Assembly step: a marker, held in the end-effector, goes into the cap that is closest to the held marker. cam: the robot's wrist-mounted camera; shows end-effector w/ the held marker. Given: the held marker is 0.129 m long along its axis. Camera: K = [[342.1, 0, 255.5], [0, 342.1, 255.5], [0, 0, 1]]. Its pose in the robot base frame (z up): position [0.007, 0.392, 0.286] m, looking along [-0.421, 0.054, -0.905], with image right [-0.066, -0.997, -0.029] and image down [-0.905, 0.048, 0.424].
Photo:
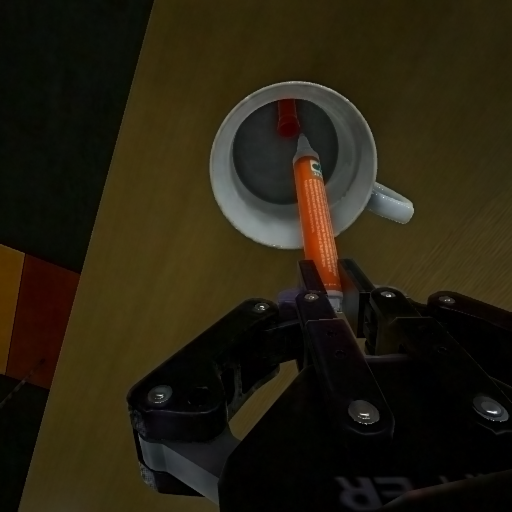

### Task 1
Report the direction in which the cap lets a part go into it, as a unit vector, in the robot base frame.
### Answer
[0.65, 0.00, -0.76]
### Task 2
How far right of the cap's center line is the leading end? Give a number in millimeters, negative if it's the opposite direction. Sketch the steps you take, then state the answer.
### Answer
Leading end at (301, 134), cap at (288, 129)
Gap along the axis ≈ 8.6 mm
Pushed straight in, it lands at (300, 125)
Its miss has a component of 12.3 px right
Scale that way ≈ 1.47 px/mm
Offset = 12.3 / 1.47 = 8.4 mm
Answer: 8.4
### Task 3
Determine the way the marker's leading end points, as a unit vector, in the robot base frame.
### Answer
[0.52, 0.02, -0.85]
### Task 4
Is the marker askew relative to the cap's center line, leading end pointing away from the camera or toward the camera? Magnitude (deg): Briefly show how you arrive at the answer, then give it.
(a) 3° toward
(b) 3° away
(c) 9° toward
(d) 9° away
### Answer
Leading end at (301, 134)
50 mm back along its center line: (310, 188)
If it were straight, that would be at (307, 196)
The difference has a component of 7.1 px toward the camera
At about 0.95 px/mm, that's 7.1 / 0.95 = 7.5 mm
Its back end leans asin(7.5 / 50) = 9° that way, so its leading end points away from the camera
Answer: d
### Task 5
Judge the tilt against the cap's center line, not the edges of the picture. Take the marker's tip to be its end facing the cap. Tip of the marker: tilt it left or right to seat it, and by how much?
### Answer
Right by 2°
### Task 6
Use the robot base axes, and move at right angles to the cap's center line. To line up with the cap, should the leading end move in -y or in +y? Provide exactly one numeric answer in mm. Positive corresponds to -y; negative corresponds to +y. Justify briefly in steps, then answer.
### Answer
Move right ≈ -8.4 mm, along [0.08, -0.99, 0.06]
Move away from the camera ≈ 2.5 mm, along [-0.76, -0.10, -0.64]
y: -8.4 × -0.99 + 2.5 × -0.1 = 8.1 mm
Answer: -8.1
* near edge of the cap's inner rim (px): (288, 122)
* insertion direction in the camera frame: [-0.02, -0.91, 0.42]
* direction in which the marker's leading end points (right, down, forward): [-0.03, -0.83, 0.55]
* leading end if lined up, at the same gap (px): (289, 139)
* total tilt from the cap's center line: 9°
